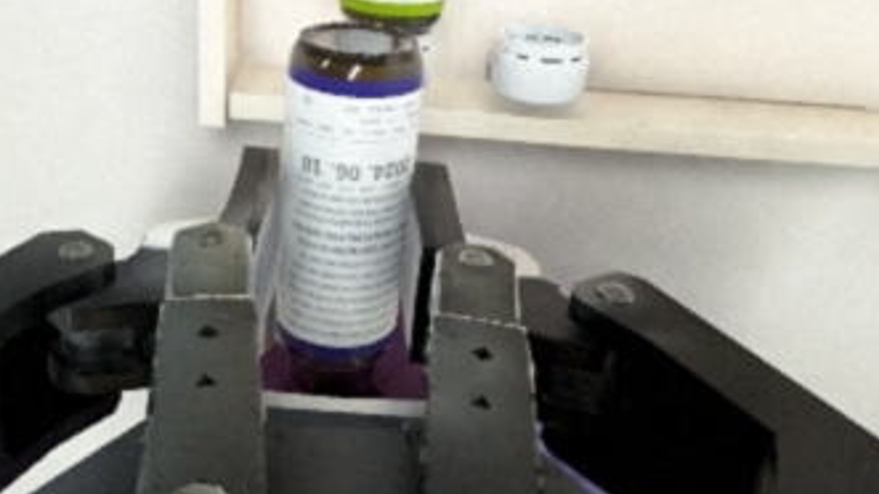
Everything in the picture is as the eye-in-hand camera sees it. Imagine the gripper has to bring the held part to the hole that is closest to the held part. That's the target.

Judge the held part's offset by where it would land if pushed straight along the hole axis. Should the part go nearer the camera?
Yes
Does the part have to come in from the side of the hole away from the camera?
Yes
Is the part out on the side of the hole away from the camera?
Yes
